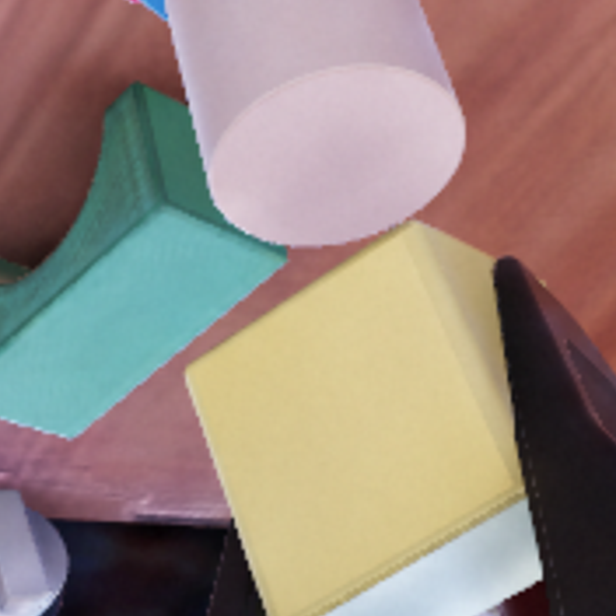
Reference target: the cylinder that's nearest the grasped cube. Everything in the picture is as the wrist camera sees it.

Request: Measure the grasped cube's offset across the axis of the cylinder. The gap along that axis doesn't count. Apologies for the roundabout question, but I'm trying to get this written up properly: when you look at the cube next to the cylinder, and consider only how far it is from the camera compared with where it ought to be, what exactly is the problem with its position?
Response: It's too far from the camera

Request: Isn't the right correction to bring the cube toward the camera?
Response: Yes

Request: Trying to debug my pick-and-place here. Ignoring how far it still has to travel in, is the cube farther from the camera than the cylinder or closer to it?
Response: Farther

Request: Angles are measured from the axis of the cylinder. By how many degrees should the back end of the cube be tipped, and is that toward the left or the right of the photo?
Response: 5.5°, toward the left.

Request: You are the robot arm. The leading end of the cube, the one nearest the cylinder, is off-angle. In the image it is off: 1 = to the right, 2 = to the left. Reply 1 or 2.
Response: 2

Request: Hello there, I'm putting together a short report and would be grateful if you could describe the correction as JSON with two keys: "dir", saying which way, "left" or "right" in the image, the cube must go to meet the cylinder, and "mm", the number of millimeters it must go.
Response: {"dir": "right", "mm": 1.7}

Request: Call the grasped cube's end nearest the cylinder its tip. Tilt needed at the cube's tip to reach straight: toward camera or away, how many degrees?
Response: Away, 11.5°
